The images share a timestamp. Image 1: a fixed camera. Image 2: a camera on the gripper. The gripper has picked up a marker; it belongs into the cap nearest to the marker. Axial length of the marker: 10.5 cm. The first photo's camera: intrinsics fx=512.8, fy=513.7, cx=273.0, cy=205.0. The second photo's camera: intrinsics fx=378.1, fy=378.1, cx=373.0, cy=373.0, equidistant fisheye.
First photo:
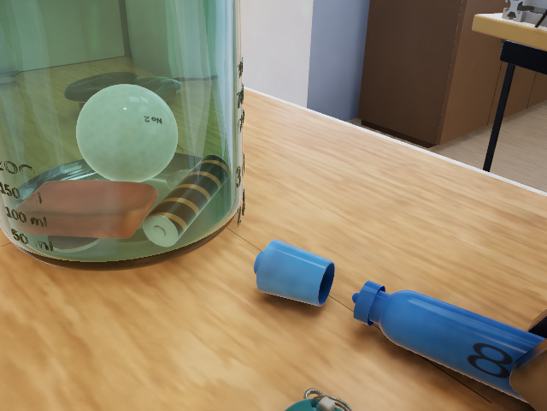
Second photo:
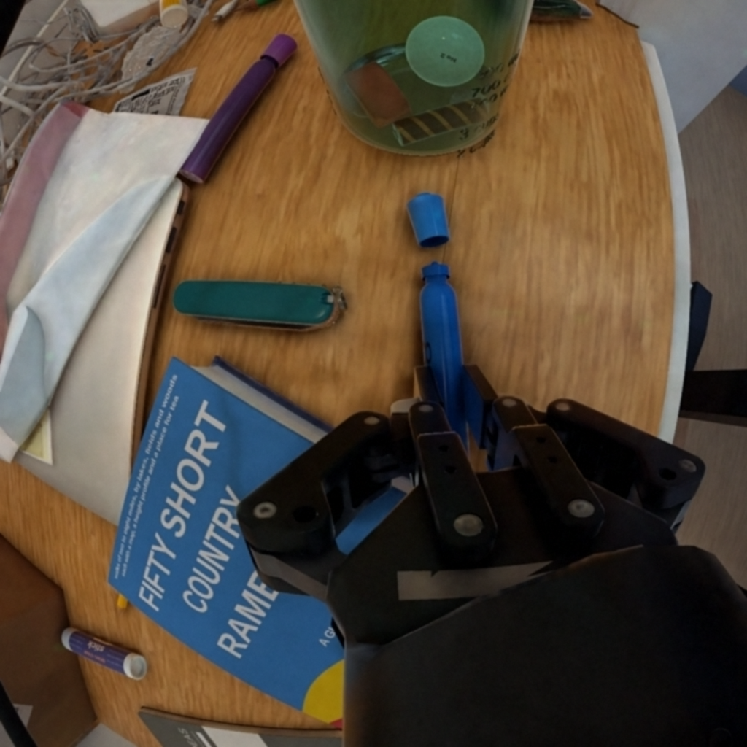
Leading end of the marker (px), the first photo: (352, 296)
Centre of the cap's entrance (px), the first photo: (326, 283)
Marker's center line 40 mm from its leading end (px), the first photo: (482, 348)
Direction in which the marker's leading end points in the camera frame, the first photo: [-0.84, -0.28, 0.47]
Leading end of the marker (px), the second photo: (434, 261)
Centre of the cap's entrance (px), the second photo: (434, 241)
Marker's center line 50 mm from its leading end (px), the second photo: (444, 368)
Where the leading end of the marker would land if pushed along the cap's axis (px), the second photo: (429, 242)
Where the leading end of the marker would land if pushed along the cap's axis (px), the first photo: (324, 287)
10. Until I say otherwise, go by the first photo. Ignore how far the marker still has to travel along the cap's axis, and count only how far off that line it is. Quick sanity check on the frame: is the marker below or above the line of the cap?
Below
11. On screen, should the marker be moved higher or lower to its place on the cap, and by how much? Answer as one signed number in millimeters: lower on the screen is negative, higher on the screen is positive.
+1.3 mm
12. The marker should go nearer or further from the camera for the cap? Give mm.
Further, 1.7 mm.
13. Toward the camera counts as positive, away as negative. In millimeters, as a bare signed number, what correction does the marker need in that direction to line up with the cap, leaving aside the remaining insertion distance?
-1.7
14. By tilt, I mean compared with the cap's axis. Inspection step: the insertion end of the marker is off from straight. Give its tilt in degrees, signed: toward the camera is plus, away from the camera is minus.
-4°
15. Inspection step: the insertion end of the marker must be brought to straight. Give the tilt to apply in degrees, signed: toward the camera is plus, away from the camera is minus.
4°
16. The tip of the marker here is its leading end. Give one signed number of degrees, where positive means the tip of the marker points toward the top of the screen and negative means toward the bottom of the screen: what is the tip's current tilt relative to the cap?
4
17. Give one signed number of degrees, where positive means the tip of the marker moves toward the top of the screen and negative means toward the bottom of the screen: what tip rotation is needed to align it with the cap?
-4
